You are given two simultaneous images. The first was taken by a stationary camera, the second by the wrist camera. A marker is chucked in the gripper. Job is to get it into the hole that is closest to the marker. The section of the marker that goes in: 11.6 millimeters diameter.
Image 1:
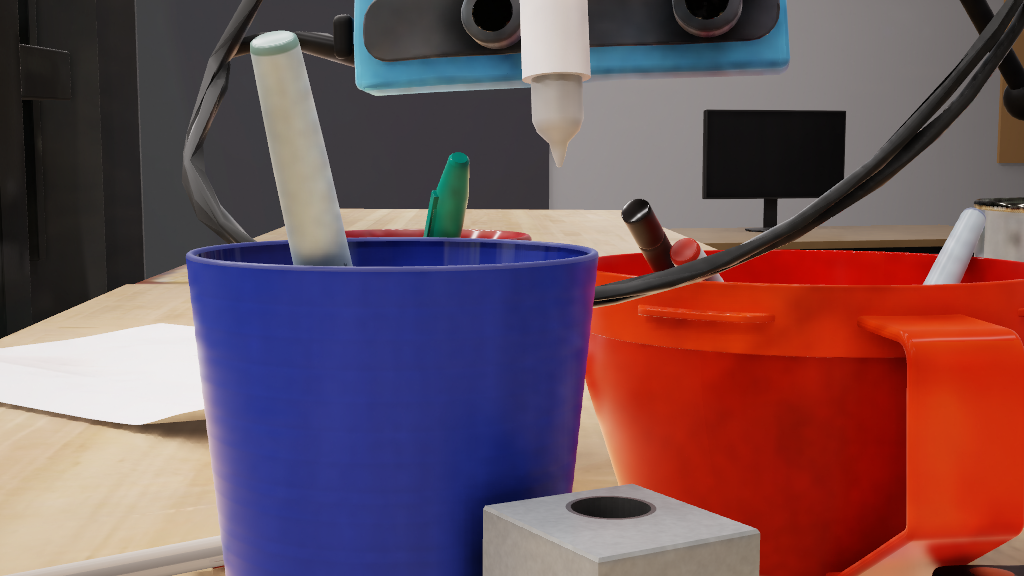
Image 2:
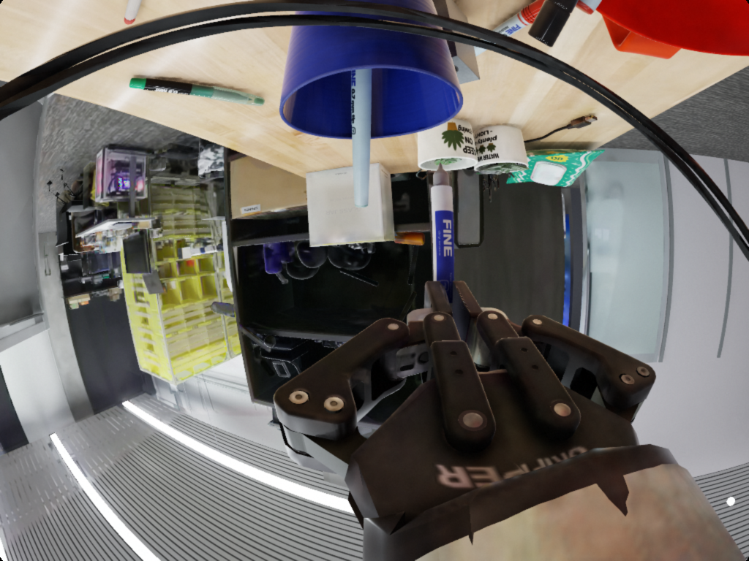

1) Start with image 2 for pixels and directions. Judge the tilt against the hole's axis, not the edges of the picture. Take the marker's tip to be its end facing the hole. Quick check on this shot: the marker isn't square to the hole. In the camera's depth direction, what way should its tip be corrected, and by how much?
Toward the camera, 8°

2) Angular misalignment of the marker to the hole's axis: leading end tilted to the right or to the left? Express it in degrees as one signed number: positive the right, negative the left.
2

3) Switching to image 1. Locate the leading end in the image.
x=559, y=166

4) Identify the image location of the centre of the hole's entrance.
x=610, y=507

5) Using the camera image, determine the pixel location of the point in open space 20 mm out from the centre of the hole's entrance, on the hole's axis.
x=612, y=393

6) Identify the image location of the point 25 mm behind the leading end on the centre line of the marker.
x=553, y=20

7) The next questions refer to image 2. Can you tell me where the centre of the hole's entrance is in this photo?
x=445, y=70

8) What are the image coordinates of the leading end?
x=440, y=162

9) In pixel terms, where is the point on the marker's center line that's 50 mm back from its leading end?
x=443, y=252

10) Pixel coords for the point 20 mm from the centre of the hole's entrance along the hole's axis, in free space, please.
x=449, y=98

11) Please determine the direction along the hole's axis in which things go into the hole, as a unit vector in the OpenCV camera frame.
[-0.07, -0.99, -0.12]

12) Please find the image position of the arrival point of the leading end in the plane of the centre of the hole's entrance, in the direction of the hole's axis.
x=429, y=71

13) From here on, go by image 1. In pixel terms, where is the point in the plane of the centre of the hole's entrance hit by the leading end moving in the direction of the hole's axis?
x=556, y=507
